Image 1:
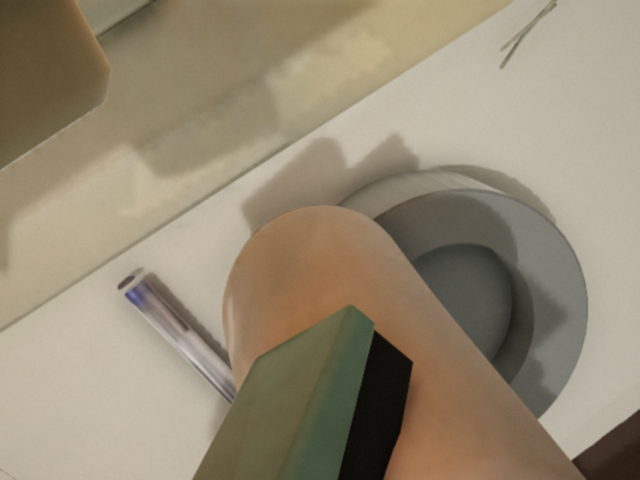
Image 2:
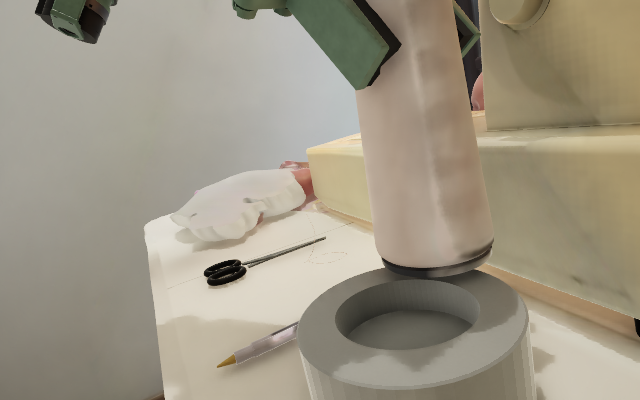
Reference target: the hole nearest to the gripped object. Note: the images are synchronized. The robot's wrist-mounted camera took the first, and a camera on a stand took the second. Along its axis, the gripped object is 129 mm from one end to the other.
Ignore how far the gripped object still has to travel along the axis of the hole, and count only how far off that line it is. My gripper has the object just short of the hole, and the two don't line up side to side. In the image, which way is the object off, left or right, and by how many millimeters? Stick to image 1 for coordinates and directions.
Left, 43.7 mm

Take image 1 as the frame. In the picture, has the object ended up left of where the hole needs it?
Yes

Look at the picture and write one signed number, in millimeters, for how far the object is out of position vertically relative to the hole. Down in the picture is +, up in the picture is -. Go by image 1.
-16.4 mm
